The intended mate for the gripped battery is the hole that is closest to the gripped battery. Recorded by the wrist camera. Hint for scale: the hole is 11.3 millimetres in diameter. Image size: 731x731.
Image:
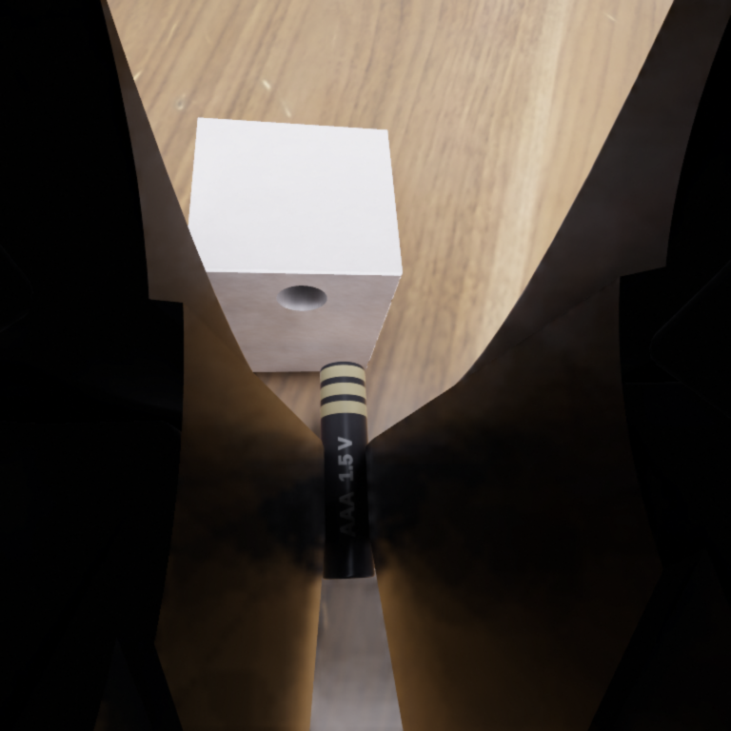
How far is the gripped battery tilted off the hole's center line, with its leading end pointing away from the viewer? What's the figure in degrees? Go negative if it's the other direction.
1
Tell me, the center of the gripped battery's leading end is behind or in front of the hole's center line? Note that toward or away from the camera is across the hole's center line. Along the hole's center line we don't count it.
Behind
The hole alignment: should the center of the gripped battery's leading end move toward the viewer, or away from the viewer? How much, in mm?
6.3 mm toward
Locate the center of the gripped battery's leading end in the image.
(342, 365)
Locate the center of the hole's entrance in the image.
(302, 298)
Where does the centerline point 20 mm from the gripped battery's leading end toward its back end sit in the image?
(344, 452)
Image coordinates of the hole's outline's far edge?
(303, 310)
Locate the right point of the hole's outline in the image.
(327, 298)
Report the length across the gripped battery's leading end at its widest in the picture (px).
45
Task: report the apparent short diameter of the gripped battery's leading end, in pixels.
17
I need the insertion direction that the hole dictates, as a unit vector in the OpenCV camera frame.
[-0.06, -0.93, 0.37]
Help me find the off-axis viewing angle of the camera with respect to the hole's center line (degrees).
60
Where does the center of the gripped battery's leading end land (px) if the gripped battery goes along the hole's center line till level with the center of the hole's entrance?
(339, 311)
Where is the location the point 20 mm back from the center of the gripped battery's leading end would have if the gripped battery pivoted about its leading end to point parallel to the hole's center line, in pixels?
(346, 452)
